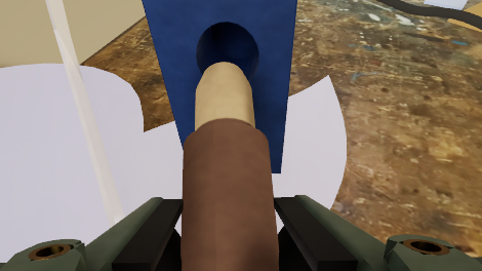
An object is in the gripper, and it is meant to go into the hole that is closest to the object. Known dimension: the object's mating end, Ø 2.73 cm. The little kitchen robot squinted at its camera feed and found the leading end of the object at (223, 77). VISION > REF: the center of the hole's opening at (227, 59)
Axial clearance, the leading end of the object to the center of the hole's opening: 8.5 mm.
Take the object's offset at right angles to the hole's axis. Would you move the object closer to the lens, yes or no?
Yes
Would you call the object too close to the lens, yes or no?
No
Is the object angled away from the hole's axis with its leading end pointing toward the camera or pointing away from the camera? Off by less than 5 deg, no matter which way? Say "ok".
toward
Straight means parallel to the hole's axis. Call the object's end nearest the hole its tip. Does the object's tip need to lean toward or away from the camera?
It needs to lean away from the camera.
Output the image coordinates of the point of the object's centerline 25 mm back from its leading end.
(224, 127)
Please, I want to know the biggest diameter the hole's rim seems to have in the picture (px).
69 px
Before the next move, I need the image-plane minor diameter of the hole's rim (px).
63 px
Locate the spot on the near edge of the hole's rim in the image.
(239, 25)
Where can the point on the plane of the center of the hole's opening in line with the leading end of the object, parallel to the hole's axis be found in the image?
(226, 67)
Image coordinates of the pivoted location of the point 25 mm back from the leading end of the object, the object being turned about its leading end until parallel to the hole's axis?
(210, 110)
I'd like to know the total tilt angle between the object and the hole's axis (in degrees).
23 deg
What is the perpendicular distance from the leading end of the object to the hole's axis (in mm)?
3.6 mm
